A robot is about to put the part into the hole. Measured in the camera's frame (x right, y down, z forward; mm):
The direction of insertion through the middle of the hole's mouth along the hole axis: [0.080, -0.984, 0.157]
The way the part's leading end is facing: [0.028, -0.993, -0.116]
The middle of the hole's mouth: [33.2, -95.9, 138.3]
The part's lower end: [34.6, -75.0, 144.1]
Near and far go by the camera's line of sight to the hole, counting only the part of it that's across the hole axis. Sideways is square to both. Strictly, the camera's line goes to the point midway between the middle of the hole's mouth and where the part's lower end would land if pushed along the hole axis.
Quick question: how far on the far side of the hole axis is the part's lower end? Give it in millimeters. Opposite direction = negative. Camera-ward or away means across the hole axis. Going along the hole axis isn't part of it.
9
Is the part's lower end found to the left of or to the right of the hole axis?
right
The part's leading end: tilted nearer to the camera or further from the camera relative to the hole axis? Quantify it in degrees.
nearer, 16.0 degrees
